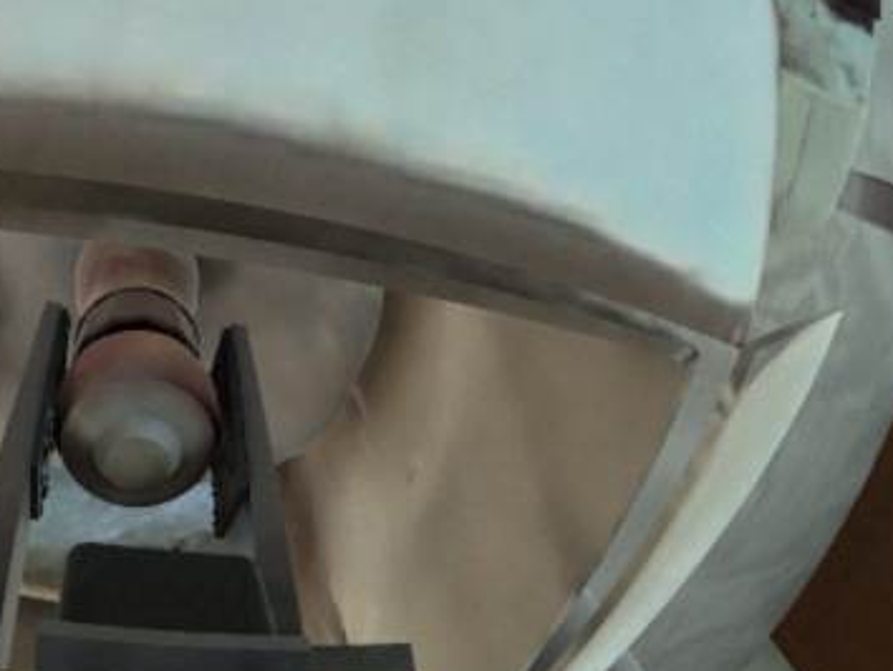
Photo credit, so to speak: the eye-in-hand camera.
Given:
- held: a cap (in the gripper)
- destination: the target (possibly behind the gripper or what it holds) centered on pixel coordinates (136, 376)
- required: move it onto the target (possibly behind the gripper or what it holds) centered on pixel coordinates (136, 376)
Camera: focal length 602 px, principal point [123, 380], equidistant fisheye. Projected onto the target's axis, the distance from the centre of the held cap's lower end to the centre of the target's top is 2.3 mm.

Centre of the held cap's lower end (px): [136, 398]
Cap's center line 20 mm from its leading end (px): [137, 439]
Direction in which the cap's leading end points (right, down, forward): [0.01, -0.46, 0.89]
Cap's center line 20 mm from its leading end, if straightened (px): [136, 438]
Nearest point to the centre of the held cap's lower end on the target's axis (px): [136, 380]
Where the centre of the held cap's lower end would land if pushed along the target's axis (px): [136, 394]
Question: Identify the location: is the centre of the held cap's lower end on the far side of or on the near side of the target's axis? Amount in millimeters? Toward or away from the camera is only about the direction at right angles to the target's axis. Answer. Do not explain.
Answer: 5.2 mm to the far side
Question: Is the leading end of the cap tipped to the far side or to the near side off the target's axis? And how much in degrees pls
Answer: 1° to the near side
